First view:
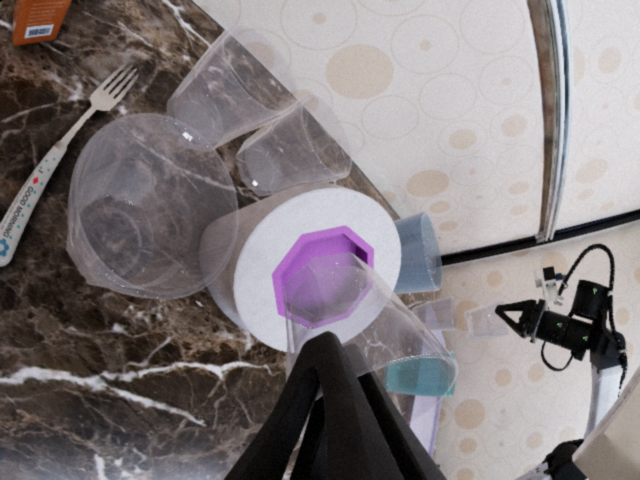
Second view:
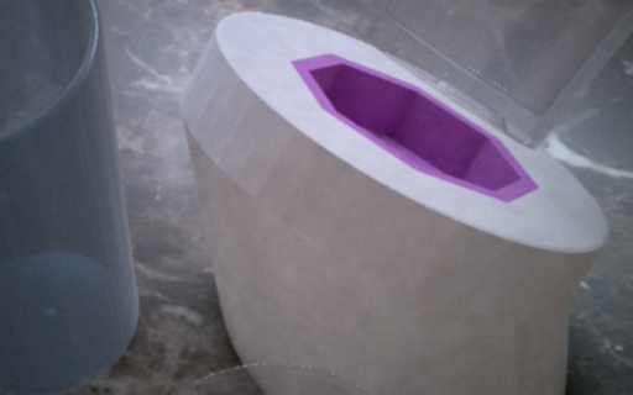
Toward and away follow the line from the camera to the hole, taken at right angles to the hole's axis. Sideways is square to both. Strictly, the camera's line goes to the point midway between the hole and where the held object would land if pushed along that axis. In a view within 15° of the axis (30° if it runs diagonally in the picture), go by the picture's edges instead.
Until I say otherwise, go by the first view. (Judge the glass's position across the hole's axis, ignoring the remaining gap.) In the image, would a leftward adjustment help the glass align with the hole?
No
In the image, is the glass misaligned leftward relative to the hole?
Yes
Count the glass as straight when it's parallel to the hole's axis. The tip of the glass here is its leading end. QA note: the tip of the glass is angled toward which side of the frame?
Right
